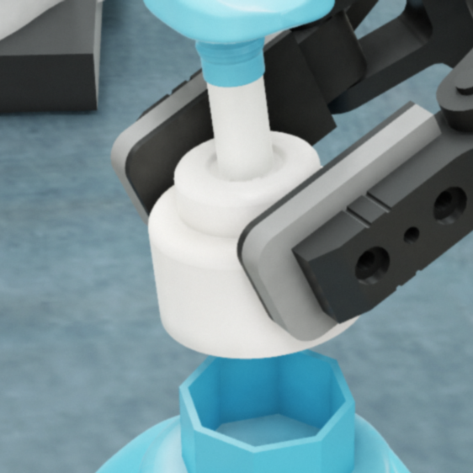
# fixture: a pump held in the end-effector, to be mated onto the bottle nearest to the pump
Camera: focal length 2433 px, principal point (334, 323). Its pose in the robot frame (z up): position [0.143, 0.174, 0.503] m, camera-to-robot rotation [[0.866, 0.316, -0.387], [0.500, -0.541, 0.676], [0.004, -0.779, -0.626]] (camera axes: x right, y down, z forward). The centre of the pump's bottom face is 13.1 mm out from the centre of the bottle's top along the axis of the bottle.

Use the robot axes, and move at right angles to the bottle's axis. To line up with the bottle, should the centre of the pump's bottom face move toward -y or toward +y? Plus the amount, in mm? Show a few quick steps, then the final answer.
Move to the right ≈ 0.1 mm, along [0.85, 0.53, 0.00]
Move further from the camera ≈ -8.8 mm, along [-0.53, 0.85, 0.00]
y: 0.1 × 0.53 + -8.8 × 0.85 = -7.4 mm
Final answer: 7.4 mm -y

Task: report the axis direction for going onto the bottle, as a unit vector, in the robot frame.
[0.00, 0.00, -1.00]

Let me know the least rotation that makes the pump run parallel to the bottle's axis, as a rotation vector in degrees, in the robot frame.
[3, 8, 0]

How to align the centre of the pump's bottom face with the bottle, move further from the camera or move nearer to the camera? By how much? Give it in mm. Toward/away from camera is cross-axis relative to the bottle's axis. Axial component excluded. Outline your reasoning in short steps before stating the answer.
Leading end at (264, 301), bottle at (266, 394)
Gap along the axis ≈ 13.1 mm
Pushed straight on, it lands at (265, 361)
Its miss has a component of 32.9 px further from the camera
Scale that way ≈ 3.75 px/mm
Offset = 32.9 / 3.75 = 8.8 mm
Final answer: 8.8 mm nearer

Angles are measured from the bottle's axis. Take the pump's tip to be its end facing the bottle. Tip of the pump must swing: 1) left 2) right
1

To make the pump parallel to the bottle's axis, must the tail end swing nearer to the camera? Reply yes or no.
yes

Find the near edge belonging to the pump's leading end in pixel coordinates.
(264, 358)

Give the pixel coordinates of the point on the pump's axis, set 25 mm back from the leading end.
(247, 172)

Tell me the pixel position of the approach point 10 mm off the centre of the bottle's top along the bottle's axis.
(266, 348)

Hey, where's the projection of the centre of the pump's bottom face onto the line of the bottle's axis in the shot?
(265, 334)
